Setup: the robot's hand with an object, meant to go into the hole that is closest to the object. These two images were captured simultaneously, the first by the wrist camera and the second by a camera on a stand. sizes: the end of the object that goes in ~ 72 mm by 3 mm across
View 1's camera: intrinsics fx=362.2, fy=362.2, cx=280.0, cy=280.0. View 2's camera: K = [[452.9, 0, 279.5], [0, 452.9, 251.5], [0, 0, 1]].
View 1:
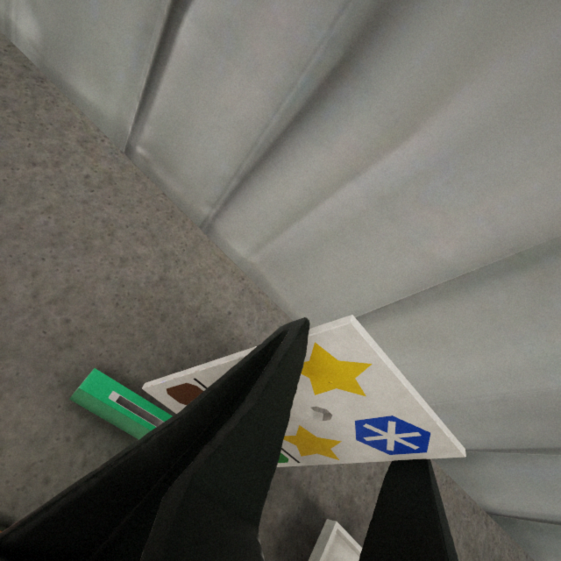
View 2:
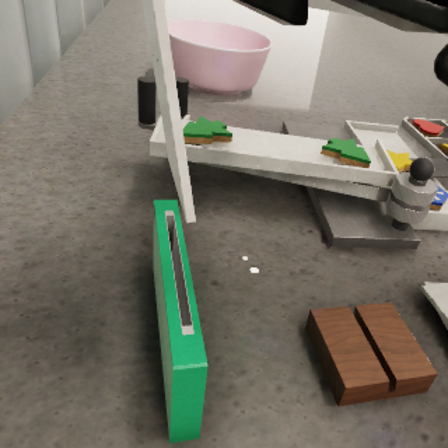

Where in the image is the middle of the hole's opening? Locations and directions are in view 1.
x=175, y=433
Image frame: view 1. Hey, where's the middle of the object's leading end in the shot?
x=202, y=429
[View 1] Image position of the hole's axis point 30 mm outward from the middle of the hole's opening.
x=195, y=430
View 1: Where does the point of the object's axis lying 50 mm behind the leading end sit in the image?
x=282, y=416
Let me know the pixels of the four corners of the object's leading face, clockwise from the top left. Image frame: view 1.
x=145, y=383, x=252, y=462, x=251, y=468, x=141, y=389
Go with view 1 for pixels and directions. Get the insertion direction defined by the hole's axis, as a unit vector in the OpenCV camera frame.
[-0.54, 0.37, 0.75]
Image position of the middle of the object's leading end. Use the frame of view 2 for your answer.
x=180, y=186
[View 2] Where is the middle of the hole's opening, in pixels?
x=177, y=263
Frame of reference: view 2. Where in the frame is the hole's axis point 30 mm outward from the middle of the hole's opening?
x=179, y=203
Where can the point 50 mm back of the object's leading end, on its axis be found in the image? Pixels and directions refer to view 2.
x=157, y=41
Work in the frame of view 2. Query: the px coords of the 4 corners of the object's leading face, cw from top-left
x=168, y=161, x=175, y=160, x=195, y=221, x=186, y=223
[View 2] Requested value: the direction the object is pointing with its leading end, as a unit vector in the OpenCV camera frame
[0.04, 0.88, 0.47]
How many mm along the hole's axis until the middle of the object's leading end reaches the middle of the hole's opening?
37.8 mm
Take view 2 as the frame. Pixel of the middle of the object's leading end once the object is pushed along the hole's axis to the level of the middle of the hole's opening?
x=176, y=263
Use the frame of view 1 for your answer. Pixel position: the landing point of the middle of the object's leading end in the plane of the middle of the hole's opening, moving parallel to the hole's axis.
x=175, y=433
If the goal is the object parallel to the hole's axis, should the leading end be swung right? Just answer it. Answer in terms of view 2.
No
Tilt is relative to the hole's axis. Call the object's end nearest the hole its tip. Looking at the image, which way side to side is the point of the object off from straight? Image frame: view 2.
Right
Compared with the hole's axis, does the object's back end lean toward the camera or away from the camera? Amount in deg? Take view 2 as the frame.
Away, 11°
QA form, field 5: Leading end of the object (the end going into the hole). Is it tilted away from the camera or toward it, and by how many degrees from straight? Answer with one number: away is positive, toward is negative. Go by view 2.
-11°
